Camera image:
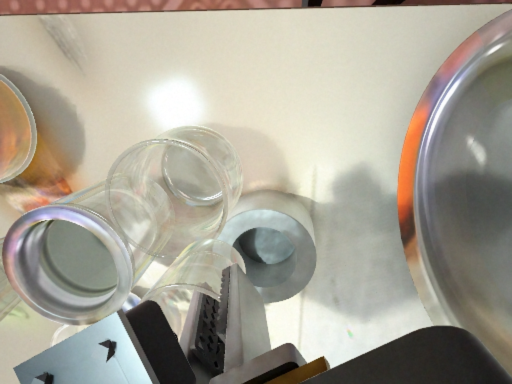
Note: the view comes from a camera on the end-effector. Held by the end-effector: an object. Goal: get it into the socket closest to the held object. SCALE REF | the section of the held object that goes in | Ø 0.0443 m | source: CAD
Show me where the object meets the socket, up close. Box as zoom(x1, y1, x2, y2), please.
zoom(70, 110, 330, 370)
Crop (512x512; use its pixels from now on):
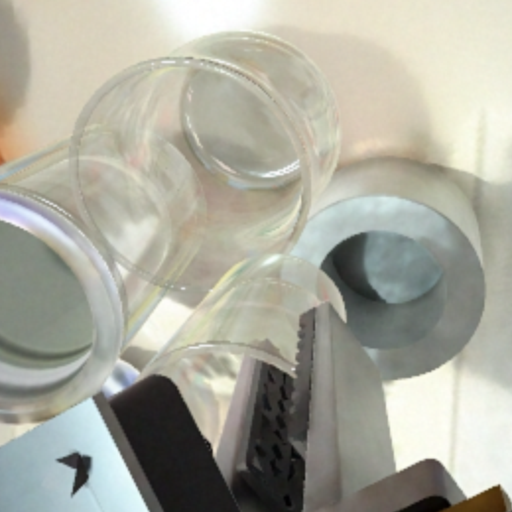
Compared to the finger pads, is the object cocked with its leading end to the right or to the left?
Right
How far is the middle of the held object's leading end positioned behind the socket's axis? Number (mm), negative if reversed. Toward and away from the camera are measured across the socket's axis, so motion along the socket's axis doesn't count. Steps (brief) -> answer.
Leading end at (280, 311), socket at (380, 291)
Gap along the axis ≈ 39.2 mm
Pushed straight in, it lands at (305, 254)
Its miss has a component of 13.4 px toward the viewer
Scale that way ≈ 2.64 px/mm
Offset = 13.4 / 2.64 = 5.1 mm
Answer: -5.1
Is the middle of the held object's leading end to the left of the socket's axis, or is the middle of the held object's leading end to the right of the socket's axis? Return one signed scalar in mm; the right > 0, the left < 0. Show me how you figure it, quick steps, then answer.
Leading end at (280, 311), socket at (380, 291)
Gap along the axis ≈ 39.2 mm
Pushed straight in, it lands at (305, 254)
Its miss has a component of 82.9 px to the left
Scale that way ≈ 2.93 px/mm
Offset = 82.9 / 2.93 = 28.3 mm
Answer: -28.3
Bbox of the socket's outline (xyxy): [315, 230, 447, 349]
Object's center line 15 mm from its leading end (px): (269, 339)
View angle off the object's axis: 31°
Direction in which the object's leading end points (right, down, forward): [0.07, -0.30, 0.95]
